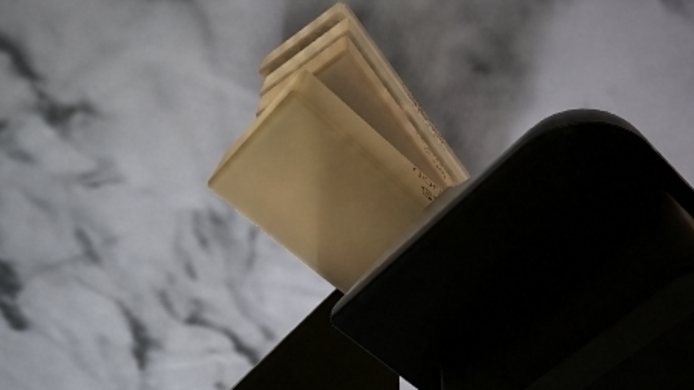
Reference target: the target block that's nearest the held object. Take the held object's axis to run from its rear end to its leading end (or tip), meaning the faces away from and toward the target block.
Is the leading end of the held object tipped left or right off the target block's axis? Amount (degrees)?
right, 5°
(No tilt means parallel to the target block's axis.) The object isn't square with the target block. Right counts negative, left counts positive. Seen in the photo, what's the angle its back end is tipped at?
5°
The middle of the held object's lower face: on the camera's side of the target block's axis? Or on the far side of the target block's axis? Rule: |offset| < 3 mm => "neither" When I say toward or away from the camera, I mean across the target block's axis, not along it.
neither
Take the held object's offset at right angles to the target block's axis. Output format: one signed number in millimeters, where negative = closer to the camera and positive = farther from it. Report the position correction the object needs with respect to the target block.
1.7
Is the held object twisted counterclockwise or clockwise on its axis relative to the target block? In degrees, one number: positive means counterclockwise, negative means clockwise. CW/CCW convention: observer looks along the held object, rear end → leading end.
12
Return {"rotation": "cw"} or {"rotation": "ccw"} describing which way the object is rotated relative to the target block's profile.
{"rotation": "ccw"}
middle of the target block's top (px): (402, 215)
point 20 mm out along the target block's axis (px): (410, 261)
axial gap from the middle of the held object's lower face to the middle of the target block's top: 13.0 mm
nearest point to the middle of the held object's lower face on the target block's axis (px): (407, 243)
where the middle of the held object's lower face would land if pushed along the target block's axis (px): (403, 208)
